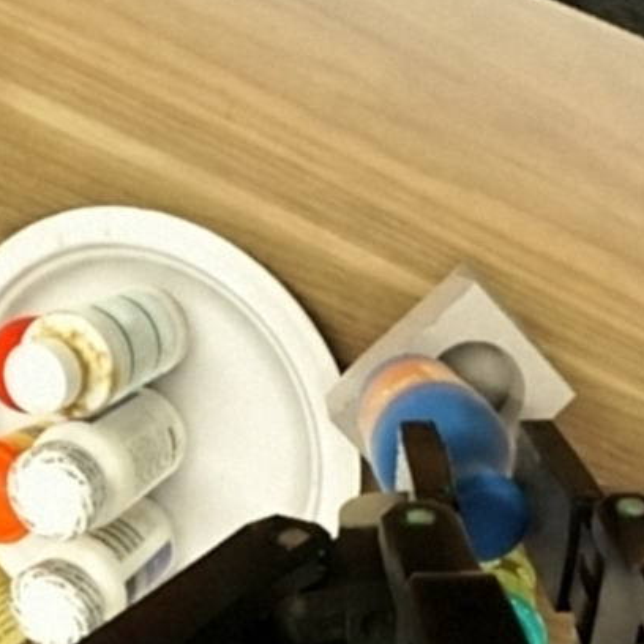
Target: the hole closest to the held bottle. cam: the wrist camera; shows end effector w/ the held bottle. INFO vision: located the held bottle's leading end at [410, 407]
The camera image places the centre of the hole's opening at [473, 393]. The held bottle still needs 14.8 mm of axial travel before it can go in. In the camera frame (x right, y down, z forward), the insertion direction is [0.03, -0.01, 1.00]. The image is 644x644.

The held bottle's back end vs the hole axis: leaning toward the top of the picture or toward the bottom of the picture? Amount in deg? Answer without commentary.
up, 1 degree
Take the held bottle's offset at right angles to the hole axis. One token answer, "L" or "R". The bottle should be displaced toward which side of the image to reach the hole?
R
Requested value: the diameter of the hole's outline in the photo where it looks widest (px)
106 px
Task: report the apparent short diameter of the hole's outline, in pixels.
101 px
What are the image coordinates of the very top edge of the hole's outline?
[475, 339]
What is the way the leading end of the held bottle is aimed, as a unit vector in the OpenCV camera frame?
[0.03, 0.00, 1.00]
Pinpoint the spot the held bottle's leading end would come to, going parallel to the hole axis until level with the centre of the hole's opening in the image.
[404, 397]
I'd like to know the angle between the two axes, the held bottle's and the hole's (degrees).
1 degree
